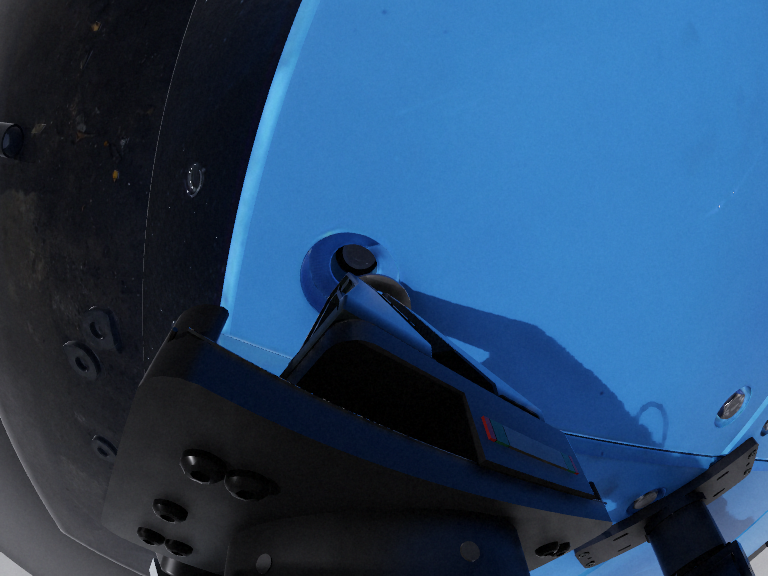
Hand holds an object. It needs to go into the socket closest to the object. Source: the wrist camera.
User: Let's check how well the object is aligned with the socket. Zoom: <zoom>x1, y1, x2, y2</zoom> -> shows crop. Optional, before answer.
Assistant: <zoom>270, 150, 530, 410</zoom>
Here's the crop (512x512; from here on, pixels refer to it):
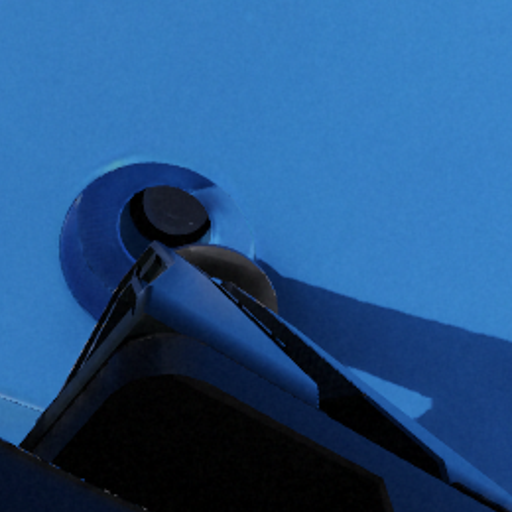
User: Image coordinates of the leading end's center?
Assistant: [203, 311]
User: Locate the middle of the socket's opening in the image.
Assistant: [155, 258]
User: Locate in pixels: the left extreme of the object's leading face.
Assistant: [131, 297]
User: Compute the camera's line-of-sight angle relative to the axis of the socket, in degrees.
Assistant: 25
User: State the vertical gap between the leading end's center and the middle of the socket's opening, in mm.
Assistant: 4
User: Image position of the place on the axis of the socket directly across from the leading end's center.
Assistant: [153, 265]
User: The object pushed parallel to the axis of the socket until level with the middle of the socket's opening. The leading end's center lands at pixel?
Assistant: [204, 303]
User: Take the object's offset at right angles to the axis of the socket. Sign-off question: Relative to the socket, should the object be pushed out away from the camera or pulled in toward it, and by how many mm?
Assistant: In toward the camera, 8 mm
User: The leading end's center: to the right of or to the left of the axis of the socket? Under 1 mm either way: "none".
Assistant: Right
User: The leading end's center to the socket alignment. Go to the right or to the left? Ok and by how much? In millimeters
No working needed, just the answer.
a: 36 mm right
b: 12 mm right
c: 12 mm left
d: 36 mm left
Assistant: c
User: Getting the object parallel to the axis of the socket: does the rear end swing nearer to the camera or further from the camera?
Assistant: Further
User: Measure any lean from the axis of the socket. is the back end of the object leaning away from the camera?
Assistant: no
